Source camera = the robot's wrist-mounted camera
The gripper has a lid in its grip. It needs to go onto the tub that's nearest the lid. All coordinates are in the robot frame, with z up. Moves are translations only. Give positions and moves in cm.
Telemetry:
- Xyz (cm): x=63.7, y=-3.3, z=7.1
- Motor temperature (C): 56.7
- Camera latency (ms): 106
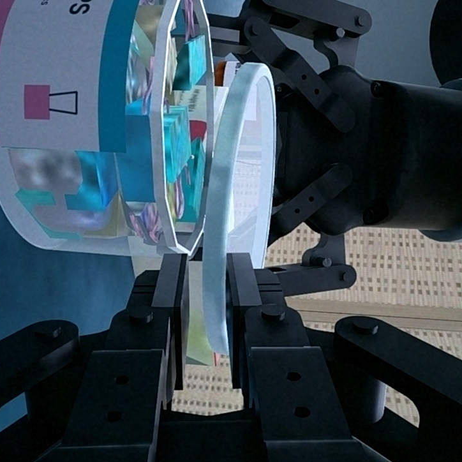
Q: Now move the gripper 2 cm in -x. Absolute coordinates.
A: x=61.7, y=-3.3, z=7.1
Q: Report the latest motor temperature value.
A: 56.7 C
